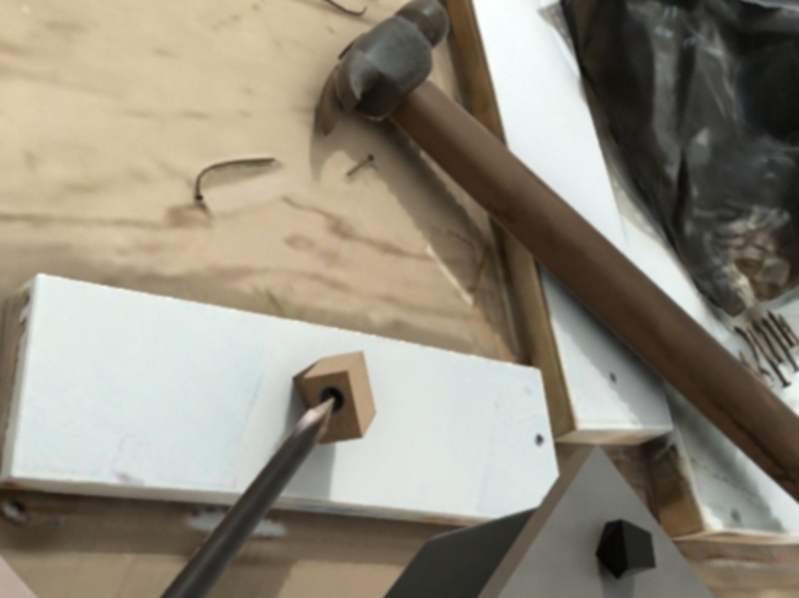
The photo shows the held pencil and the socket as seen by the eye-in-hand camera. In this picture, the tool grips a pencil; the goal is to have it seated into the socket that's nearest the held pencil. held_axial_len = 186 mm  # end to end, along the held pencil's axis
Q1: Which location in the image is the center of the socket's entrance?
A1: [331, 399]

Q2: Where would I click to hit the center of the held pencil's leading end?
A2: [332, 399]

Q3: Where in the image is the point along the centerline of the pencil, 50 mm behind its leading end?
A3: [264, 488]

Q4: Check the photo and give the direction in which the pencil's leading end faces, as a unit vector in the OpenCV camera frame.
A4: [0.36, -0.42, 0.83]

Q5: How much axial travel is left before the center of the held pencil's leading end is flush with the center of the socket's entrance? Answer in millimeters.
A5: 8.9 mm

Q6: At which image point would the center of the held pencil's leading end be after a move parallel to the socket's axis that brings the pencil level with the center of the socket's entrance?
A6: [338, 391]

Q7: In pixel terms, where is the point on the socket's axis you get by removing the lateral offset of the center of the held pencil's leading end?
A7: [325, 407]

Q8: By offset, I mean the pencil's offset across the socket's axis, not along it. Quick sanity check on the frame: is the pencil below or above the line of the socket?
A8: Above

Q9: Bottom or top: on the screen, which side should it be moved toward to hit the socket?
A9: bottom

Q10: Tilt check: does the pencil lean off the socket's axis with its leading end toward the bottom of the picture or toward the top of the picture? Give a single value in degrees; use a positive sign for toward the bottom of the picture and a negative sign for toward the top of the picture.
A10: -10.4

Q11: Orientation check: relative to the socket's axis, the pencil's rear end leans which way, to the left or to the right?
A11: left

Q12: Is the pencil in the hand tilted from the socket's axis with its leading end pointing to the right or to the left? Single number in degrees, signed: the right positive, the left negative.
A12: +7.7
